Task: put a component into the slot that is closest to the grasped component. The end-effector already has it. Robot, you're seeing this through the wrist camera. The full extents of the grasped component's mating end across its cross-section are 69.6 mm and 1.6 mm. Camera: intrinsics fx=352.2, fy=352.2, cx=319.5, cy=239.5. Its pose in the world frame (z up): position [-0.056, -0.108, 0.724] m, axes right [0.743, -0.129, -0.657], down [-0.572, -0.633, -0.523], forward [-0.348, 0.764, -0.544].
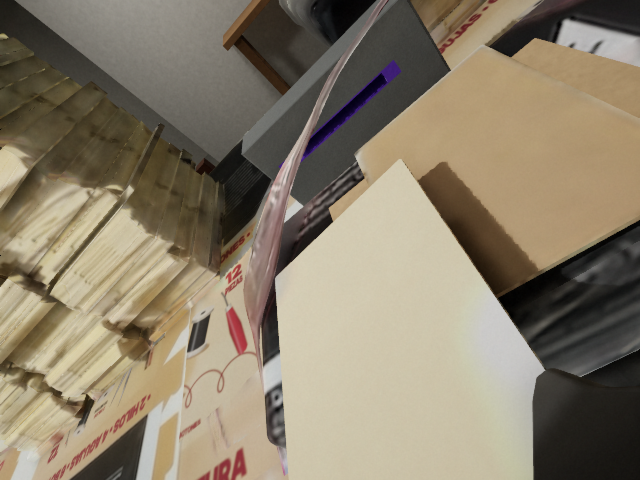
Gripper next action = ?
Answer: Turn the component 6 degrees clockwise, as seen from its back end. Shift the component 17.3 mm to the right and 7.2 mm away from the viewer. Then slide it straight in.
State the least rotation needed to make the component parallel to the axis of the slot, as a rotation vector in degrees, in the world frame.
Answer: [-1, 0, 0]
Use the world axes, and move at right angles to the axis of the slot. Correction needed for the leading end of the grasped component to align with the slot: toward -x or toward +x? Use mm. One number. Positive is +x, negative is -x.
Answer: 13.2
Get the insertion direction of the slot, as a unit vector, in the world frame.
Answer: [0.00, 1.00, 0.00]
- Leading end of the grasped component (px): (332, 224)
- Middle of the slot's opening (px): (335, 122)
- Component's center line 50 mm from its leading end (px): (363, 335)
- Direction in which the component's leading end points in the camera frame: [-0.14, -0.64, 0.76]
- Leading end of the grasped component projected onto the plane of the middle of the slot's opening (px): (305, 121)
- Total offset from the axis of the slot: 18.7 mm
